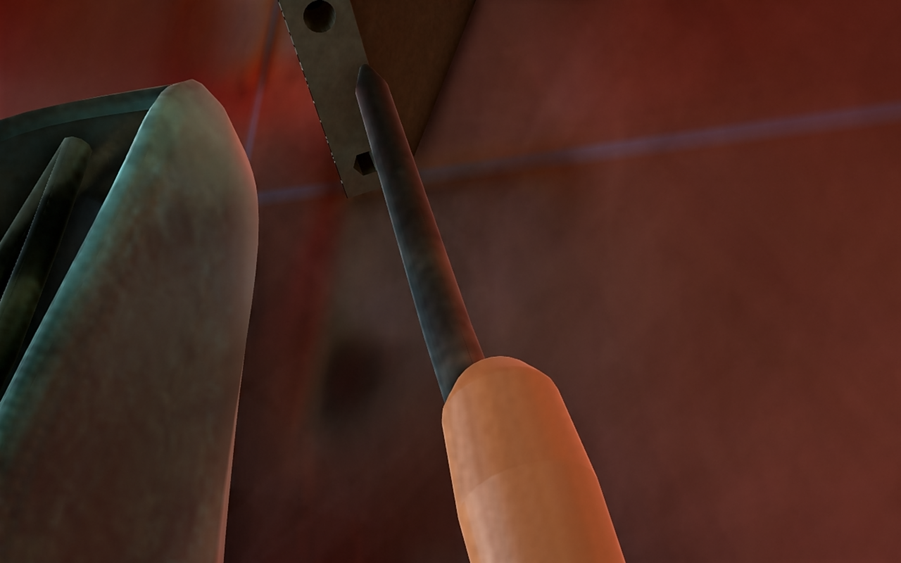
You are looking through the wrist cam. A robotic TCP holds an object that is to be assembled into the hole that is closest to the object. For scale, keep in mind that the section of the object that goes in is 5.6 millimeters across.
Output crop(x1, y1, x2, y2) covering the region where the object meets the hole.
crop(210, 0, 460, 250)
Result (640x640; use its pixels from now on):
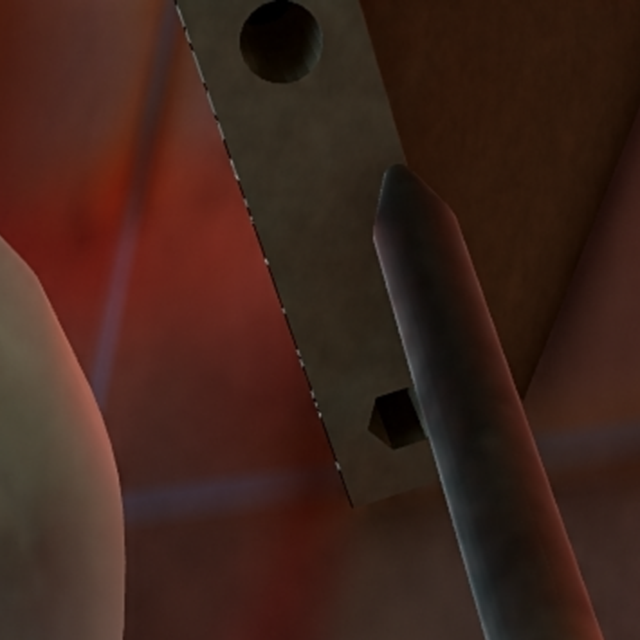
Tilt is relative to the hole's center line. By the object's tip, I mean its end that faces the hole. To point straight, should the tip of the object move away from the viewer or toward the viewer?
away
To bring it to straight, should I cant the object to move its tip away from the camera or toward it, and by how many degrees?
Tip away from the camera, 4°
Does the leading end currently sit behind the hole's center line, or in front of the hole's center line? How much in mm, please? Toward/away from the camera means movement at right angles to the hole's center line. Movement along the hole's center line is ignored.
Behind, 4 mm
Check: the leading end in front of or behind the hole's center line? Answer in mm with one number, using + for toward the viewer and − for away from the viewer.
-4
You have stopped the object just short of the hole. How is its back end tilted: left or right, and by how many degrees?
Left, 5°
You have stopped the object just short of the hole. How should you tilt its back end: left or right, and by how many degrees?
Right, 5°
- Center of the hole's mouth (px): [281, 42]
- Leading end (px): [398, 177]
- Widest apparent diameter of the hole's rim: 84 px
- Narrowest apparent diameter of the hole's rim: 82 px
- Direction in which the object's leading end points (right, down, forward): [-0.21, -0.66, 0.73]
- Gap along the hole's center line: 23 mm
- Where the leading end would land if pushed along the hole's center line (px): [343, 65]
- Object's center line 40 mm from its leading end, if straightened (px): [536, 456]
